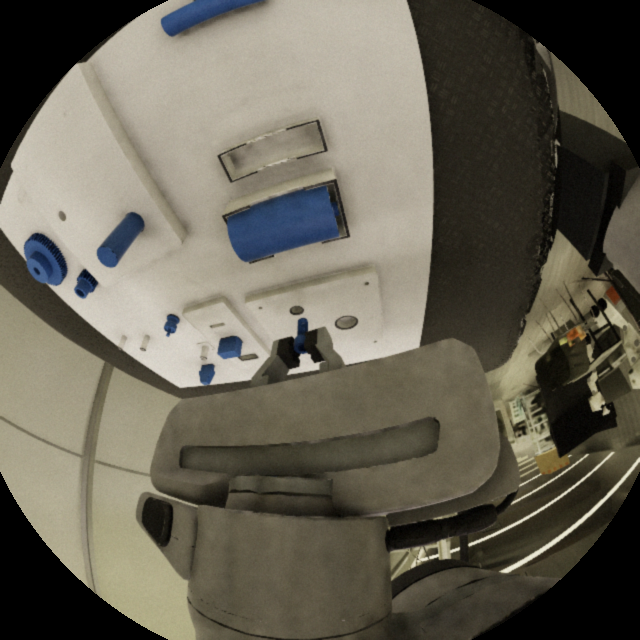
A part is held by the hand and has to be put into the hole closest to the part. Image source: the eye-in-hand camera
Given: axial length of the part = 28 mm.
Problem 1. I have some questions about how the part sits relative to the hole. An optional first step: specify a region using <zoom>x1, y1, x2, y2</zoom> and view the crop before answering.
<zoom>250, 280, 350, 380</zoom>
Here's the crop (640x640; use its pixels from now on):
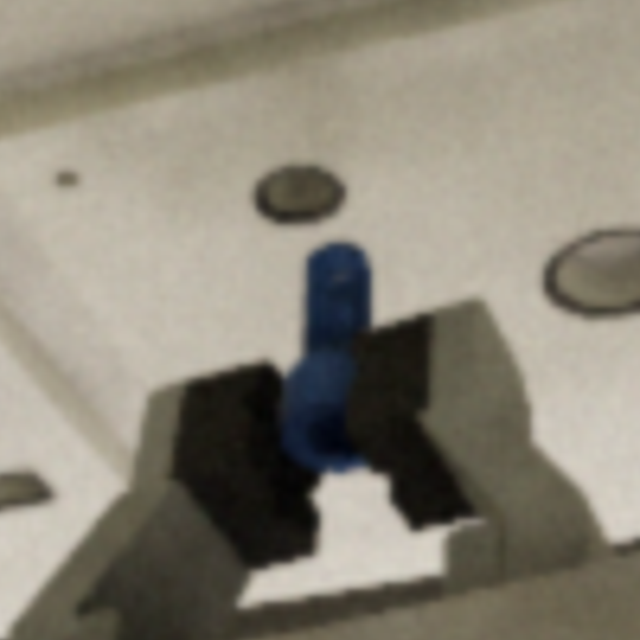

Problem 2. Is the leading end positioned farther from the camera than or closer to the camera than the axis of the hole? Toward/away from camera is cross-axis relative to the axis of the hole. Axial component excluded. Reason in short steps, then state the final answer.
Leading end at [337, 265], hole at [299, 196]
Gap along the axis ≈ 16.6 mm
Pushed straight in, it lands at [335, 164]
Its miss has a component of 31.3 px closer to the camera
Scale that way ≈ 4.92 px/mm
Offset = 31.3 / 4.92 = 6.4 mm
Answer: closer

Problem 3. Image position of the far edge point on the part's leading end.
[337, 289]

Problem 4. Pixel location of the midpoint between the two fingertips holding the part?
[339, 372]

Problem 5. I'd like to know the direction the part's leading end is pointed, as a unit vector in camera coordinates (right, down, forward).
[-0.05, -0.68, 0.73]

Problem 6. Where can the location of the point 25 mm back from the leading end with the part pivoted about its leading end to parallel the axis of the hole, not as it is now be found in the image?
[342, 439]
